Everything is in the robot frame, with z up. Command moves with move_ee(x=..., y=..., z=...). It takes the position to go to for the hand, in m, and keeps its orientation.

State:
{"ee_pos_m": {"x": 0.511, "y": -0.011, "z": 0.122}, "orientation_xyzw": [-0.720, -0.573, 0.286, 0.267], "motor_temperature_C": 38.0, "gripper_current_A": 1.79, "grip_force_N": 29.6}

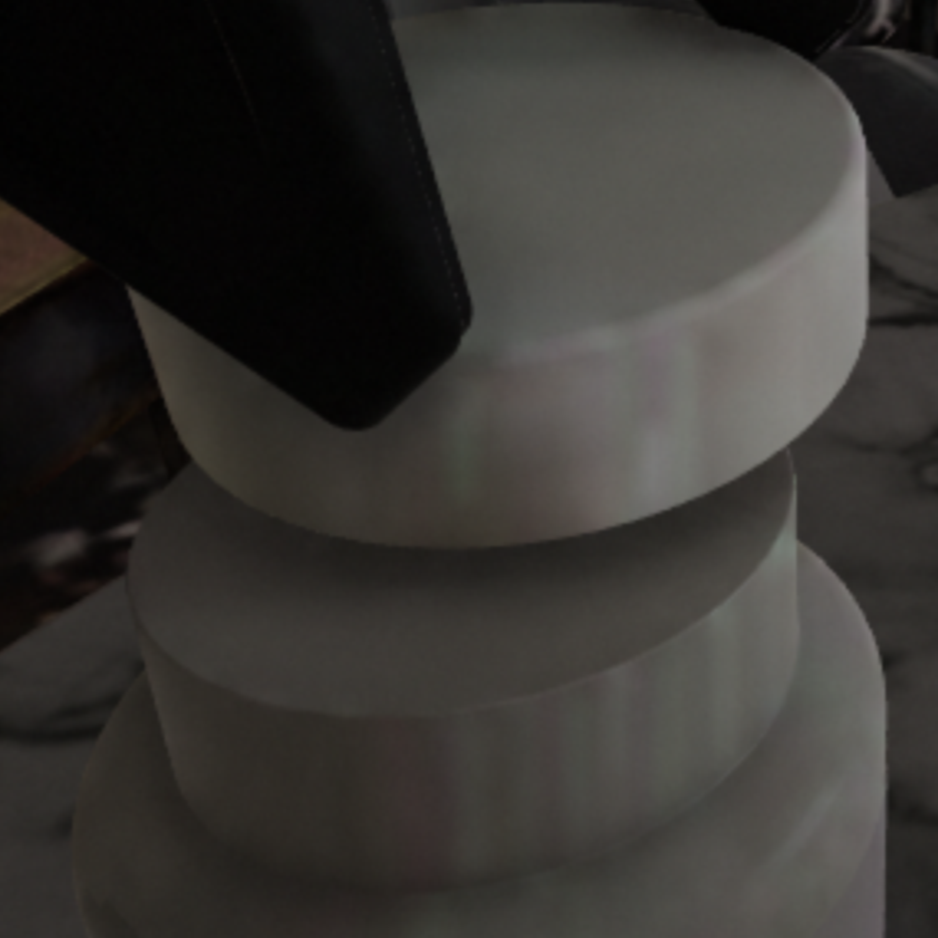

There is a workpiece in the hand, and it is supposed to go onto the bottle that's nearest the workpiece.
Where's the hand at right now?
{"x": 0.511, "y": -0.011, "z": 0.122}
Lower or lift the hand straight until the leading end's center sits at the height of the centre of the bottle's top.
move_ee(x=0.511, y=-0.011, z=0.117)
